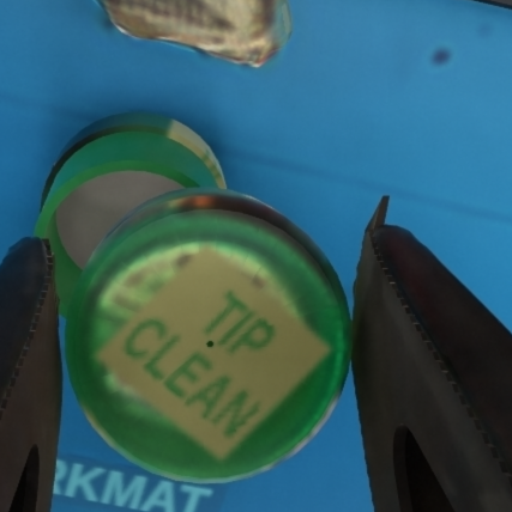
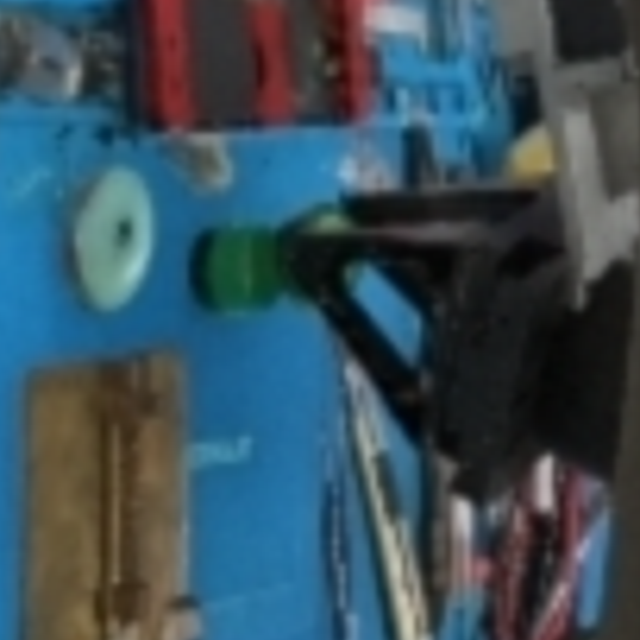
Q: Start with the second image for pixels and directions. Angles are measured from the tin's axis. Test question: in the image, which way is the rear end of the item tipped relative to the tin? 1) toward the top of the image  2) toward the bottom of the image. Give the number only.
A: 1
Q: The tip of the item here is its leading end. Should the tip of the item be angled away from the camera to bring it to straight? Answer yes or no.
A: no
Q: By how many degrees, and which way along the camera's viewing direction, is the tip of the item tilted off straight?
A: 5° away from the camera
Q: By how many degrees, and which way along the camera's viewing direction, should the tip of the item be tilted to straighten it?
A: 5° toward the camera
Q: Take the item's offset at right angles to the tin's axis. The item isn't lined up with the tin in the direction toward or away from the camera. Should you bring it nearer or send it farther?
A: Nearer
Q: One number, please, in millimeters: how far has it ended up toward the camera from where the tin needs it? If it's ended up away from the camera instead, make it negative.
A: -9.4 mm
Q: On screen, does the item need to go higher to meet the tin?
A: Yes
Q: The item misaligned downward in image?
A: Yes
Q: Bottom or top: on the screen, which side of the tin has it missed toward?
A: bottom
